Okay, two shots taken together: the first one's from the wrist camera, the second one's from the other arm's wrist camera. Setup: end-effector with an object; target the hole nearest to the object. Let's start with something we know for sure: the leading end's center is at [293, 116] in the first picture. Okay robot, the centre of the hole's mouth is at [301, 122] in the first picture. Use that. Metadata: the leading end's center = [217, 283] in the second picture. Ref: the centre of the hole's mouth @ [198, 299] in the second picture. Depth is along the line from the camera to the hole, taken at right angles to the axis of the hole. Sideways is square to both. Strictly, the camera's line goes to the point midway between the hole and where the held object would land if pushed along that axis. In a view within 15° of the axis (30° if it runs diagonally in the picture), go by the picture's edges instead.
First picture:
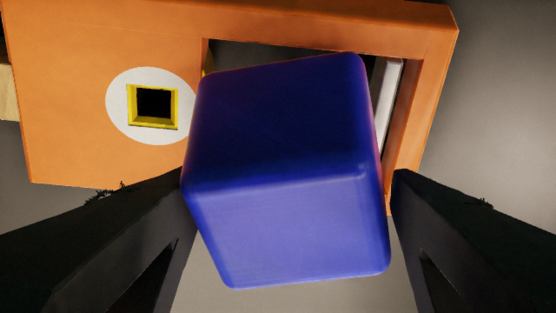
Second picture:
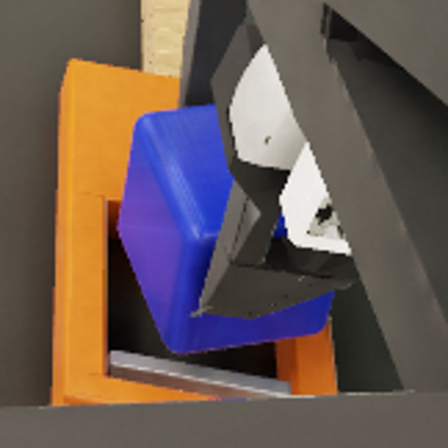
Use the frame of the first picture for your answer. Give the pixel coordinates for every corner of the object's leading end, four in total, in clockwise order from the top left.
[200, 70], [358, 44], [376, 157], [238, 176]
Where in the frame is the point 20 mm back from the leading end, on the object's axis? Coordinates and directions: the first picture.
[292, 170]
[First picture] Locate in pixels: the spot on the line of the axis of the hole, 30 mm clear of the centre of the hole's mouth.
[302, 196]
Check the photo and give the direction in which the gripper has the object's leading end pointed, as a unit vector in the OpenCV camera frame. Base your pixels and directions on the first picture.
[0.03, -0.69, 0.72]
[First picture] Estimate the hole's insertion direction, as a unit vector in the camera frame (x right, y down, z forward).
[0.03, -0.62, 0.79]
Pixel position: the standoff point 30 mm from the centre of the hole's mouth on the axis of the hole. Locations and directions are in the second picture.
[229, 211]
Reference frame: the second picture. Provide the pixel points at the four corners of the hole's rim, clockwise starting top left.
[105, 197], [284, 229], [300, 411], [104, 376]
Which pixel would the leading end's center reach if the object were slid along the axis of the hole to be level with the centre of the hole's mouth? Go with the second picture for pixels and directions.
[214, 293]
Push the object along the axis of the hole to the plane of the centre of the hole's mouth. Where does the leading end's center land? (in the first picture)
[293, 109]
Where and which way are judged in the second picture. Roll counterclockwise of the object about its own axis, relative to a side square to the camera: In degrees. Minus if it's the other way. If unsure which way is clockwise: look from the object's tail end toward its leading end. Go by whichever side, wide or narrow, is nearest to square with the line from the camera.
29
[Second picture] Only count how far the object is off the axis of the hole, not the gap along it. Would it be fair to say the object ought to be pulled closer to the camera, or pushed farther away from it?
pulled
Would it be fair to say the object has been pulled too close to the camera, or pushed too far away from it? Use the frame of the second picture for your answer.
pushed
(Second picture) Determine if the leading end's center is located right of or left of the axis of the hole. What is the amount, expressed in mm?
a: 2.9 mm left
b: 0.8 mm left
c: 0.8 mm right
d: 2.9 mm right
d
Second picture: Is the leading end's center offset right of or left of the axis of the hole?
Right
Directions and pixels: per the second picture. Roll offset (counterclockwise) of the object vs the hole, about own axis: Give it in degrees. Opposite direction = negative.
18
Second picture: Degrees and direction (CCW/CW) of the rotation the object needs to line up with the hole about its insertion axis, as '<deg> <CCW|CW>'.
18 CW
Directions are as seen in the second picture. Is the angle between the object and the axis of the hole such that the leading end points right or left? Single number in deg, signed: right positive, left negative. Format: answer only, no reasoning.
5
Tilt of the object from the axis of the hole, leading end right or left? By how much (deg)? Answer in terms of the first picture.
0 deg
